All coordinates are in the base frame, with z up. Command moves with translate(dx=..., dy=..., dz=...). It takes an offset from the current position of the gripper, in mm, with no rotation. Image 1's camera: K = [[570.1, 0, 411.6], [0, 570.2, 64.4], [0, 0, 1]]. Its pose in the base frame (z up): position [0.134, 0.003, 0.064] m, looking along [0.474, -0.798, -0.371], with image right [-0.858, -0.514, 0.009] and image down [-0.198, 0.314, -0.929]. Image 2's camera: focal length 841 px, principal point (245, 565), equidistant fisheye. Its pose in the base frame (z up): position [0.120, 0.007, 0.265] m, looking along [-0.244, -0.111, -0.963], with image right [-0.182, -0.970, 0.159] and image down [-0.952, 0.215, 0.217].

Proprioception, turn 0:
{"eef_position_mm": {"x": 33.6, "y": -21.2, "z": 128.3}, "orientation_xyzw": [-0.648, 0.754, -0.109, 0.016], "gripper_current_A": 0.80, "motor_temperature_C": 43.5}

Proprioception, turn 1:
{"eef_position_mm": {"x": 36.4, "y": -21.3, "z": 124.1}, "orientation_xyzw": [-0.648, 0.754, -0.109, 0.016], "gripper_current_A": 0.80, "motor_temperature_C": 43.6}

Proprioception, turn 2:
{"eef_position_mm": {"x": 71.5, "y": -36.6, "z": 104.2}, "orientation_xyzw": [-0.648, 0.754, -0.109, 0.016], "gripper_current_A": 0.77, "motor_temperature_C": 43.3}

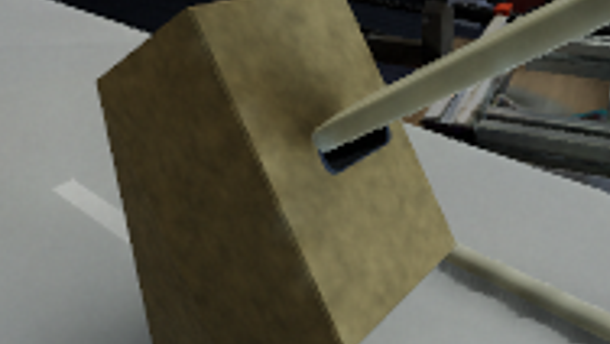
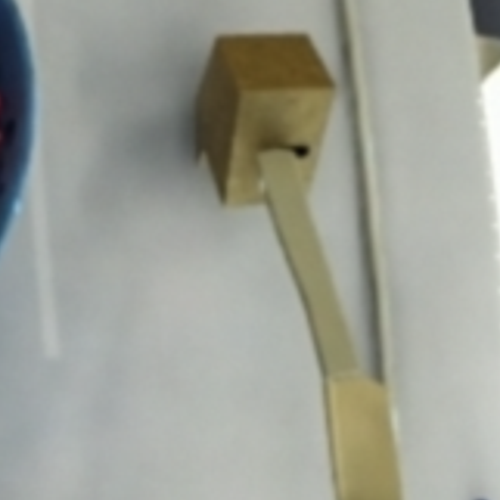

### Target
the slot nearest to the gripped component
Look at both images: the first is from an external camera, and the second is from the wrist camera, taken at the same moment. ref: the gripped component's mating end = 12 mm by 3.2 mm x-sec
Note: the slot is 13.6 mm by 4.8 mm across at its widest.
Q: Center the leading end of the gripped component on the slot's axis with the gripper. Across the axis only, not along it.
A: translate(dx=-1.9, dy=-4.7, dz=-2.9)
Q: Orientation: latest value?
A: [-0.648, 0.754, -0.109, 0.016]
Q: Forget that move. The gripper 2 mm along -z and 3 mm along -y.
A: translate(dx=0.0, dy=-3.0, dz=-2.0)
